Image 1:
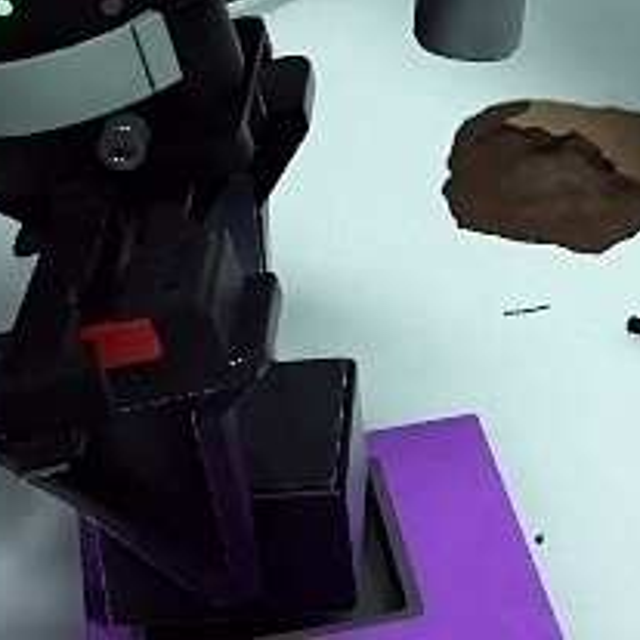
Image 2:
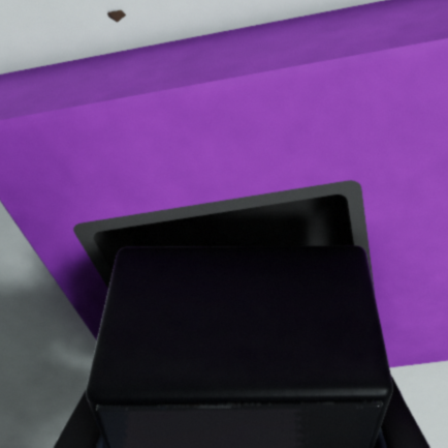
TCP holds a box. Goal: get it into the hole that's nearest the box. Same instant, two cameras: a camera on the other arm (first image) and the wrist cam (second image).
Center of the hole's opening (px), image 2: [244, 296]
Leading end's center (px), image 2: [243, 316]
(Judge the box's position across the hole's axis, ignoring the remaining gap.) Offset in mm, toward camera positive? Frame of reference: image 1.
-1.0 mm
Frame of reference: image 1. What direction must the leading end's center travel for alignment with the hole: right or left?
Right
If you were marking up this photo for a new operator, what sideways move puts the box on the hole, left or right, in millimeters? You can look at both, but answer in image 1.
Right, 4.0 mm
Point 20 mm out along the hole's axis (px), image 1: [258, 476]
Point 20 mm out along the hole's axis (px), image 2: [243, 382]
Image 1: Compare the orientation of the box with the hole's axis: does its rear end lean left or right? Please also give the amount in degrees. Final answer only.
Left, 1°
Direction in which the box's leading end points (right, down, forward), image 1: [0.05, 0.93, 0.36]
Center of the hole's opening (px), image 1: [265, 555]
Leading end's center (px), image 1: [245, 546]
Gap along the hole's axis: 2.3 mm
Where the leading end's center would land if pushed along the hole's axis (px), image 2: [243, 307]
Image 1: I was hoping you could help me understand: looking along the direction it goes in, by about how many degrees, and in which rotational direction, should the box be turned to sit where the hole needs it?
12° counterclockwise
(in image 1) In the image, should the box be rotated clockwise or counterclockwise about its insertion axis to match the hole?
counterclockwise
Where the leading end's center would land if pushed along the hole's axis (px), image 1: [246, 555]
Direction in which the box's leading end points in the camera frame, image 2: [-0.02, -0.65, 0.76]
